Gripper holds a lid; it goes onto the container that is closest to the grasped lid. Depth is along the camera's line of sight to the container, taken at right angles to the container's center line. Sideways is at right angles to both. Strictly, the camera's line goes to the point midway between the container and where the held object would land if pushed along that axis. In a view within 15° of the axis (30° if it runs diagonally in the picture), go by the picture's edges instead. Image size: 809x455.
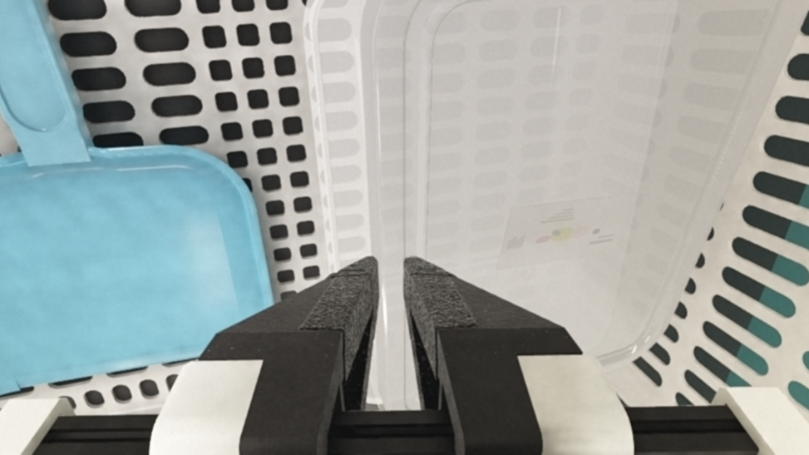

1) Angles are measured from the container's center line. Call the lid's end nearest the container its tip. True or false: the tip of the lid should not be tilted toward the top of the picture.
True
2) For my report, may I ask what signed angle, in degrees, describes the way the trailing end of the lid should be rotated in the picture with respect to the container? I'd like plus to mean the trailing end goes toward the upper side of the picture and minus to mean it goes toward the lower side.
+4°
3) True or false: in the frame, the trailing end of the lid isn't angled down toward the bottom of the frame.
False
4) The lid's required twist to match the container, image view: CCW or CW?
CW
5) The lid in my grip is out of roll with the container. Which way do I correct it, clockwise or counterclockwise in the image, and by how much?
Clockwise, by 2°.
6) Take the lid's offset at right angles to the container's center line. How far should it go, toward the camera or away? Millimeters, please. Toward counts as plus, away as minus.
+10 mm
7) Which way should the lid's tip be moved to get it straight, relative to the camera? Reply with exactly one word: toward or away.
away
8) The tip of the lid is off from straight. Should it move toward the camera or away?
away
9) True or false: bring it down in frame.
True
